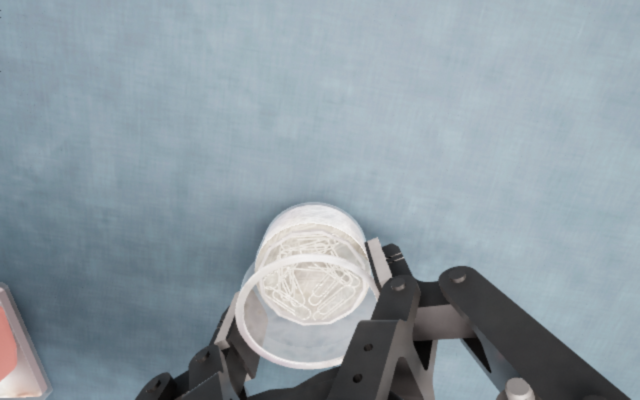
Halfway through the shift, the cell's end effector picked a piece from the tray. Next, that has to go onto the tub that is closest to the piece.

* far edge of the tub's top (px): (308, 326)
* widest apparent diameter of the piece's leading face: 139 px
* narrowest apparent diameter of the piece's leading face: 109 px
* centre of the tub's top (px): (312, 281)
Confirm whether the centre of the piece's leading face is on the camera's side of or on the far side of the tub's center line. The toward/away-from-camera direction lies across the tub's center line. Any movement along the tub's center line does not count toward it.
camera's side
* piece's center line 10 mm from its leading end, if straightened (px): (309, 312)
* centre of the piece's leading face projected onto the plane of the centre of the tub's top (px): (312, 275)
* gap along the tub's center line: 18.4 mm
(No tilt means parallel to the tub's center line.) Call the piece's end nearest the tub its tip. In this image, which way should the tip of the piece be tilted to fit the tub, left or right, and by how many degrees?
Right, 4.2 degrees
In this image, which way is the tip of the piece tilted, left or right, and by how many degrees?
Left, 4.2 degrees
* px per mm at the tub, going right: 2.0
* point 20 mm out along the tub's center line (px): (309, 306)
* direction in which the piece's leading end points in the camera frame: [-0.04, -0.42, 0.91]
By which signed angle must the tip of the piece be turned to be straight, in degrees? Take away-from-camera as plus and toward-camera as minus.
+5.9°
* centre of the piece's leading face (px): (310, 297)
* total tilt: 7.3°
